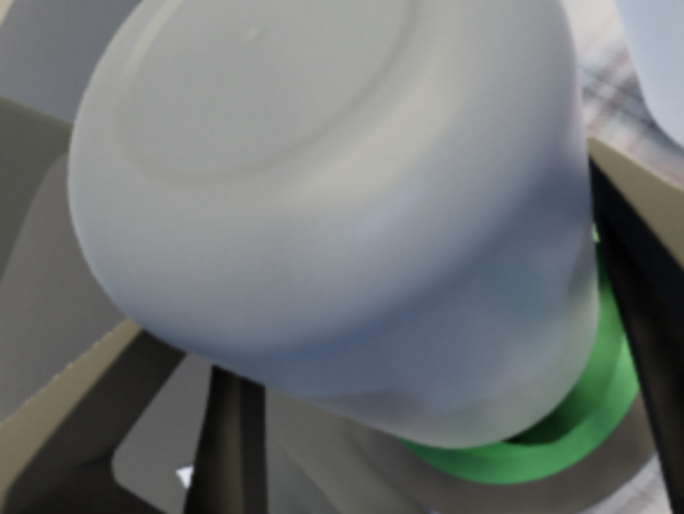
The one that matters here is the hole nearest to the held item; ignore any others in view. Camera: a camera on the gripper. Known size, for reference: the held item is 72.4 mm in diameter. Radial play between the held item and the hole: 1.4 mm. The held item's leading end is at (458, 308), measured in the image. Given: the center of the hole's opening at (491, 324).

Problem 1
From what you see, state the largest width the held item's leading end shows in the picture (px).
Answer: 275 px
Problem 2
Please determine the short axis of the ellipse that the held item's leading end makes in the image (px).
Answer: 255 px
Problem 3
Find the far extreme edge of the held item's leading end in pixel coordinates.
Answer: (340, 273)
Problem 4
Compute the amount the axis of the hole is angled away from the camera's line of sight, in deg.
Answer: 23°
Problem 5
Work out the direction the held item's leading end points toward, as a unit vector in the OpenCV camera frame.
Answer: [0.25, 0.37, 0.90]
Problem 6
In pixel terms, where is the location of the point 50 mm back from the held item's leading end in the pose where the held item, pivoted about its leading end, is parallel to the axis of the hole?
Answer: (344, 277)
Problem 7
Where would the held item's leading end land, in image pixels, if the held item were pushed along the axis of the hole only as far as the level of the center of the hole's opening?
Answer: (483, 314)
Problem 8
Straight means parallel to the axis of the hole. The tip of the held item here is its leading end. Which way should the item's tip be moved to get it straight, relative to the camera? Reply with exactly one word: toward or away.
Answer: toward
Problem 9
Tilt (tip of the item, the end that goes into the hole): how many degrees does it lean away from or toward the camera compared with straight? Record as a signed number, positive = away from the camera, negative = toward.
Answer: 9°
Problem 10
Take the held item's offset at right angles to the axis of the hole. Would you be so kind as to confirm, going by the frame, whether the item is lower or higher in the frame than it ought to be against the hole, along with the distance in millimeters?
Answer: Higher, 2 mm
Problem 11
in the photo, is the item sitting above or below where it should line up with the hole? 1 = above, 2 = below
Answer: 1
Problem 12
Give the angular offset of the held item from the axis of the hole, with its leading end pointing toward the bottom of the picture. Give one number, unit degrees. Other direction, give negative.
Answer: 13
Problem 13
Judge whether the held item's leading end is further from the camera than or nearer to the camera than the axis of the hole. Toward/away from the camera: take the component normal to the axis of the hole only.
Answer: further
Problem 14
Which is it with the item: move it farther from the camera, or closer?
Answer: Move it closer to the camera, 3 mm.
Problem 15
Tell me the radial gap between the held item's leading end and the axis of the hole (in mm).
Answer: 4 mm
